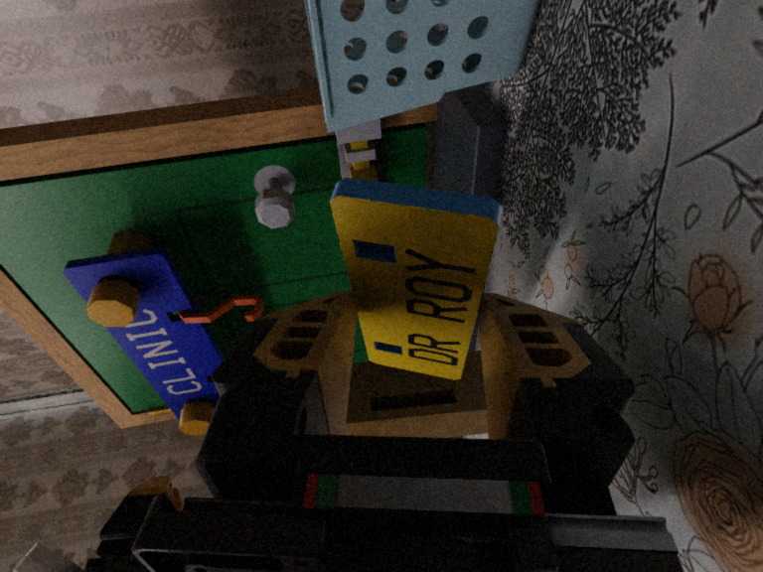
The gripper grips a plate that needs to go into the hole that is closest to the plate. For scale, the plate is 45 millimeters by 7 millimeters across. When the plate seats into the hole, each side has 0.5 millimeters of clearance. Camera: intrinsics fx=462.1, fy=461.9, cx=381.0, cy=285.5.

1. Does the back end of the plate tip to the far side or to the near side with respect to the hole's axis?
near side

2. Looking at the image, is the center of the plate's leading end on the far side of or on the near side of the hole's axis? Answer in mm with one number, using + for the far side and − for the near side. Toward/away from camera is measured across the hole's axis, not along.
+2.3

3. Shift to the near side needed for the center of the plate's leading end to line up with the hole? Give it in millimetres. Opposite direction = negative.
+2.3

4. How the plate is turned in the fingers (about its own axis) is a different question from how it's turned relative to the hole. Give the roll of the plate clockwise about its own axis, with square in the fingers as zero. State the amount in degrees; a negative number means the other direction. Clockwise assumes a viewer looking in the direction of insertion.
+11

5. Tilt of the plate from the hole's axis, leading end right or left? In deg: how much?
0°

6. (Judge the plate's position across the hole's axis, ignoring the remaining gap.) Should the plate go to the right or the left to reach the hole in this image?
The left

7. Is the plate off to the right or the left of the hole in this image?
The right

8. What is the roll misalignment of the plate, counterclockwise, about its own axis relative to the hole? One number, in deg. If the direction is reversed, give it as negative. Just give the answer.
-19
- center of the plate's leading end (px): (415, 365)
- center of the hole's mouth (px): (412, 400)
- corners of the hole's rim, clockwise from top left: (369, 397), (453, 389), (456, 402), (370, 411)
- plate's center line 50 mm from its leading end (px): (415, 320)
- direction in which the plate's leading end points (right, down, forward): [0.07, 0.50, 0.86]
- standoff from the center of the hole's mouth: 31.5 mm
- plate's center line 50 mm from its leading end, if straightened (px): (415, 299)
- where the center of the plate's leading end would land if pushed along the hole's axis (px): (415, 396)
